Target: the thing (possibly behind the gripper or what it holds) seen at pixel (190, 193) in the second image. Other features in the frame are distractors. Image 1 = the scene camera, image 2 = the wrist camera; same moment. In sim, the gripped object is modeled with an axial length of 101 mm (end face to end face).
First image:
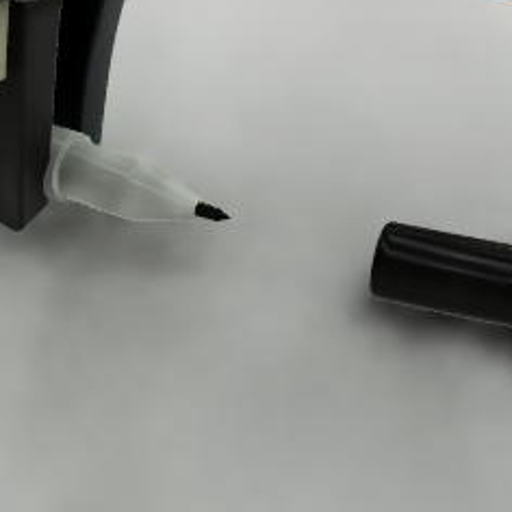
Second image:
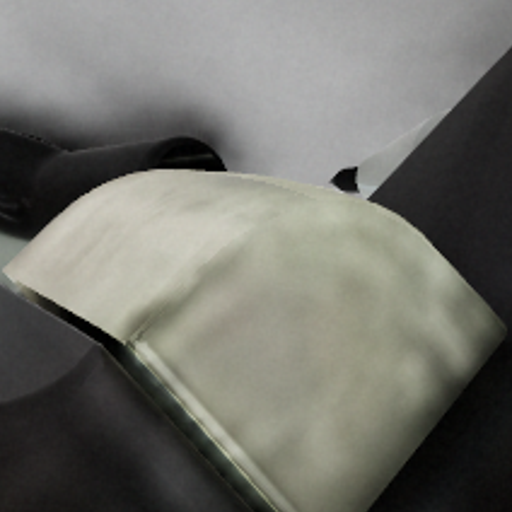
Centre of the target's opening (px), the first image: [381, 259]
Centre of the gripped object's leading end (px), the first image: [231, 218]
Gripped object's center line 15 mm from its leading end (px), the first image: [134, 189]
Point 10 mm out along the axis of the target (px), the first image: [307, 242]
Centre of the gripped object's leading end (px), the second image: [328, 181]
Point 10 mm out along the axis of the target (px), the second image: [269, 185]
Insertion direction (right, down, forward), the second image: [-0.72, 0.17, 0.67]
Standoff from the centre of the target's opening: 20 mm
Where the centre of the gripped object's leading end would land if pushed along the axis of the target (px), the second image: [159, 198]
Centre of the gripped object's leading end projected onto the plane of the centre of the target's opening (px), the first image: [376, 252]
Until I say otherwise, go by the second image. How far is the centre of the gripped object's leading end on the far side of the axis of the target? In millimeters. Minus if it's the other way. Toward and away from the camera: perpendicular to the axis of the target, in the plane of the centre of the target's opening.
-3
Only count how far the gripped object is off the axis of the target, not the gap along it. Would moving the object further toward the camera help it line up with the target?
No
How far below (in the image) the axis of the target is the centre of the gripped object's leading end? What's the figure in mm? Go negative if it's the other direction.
0
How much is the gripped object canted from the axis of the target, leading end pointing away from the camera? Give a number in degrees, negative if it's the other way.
8
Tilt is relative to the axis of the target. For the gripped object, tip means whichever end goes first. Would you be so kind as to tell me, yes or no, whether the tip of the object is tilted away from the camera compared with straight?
Yes
